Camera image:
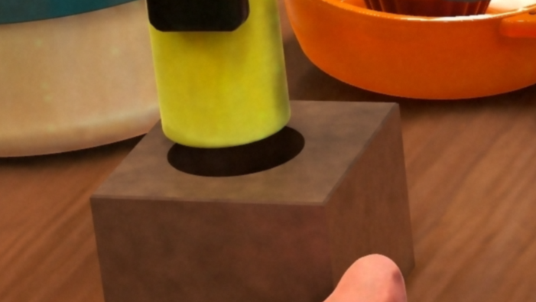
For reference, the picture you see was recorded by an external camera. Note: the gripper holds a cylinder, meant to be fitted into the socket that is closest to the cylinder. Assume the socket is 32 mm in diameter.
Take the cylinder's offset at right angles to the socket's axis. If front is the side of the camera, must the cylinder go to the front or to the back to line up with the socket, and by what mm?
To the front, 5.0 mm.
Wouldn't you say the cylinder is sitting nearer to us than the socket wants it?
No
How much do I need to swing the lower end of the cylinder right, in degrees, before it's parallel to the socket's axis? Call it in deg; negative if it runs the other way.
0
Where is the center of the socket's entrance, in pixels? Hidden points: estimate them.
(235,148)
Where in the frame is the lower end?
(226,123)
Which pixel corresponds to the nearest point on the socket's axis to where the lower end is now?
(233,130)
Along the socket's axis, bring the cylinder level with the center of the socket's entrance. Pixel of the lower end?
(229,141)
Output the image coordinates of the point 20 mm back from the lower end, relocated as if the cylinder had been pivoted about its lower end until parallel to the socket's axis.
(216,43)
